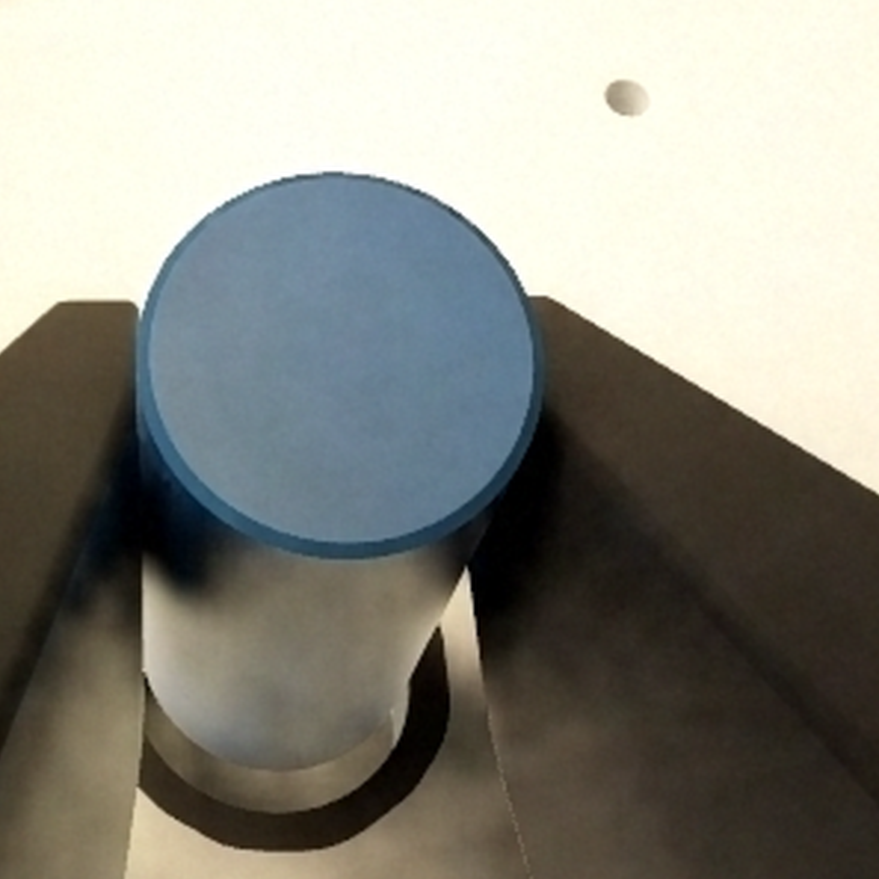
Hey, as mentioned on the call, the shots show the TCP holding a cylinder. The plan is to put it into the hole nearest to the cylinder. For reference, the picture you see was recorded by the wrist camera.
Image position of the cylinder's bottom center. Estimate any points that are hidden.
x=276, y=632

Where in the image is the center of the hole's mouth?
x=270, y=674

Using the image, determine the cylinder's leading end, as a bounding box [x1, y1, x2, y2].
[139, 500, 412, 772]

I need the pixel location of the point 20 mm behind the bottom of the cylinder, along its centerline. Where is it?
x=296, y=545

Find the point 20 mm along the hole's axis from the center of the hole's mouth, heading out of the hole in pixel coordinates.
x=304, y=532

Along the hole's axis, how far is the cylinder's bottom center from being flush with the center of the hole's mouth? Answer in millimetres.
6.5 mm

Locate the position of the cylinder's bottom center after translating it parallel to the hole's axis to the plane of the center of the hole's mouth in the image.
x=266, y=675

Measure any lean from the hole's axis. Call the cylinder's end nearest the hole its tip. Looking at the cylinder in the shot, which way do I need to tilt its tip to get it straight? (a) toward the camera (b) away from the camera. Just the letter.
a

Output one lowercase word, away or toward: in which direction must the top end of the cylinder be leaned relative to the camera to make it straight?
away
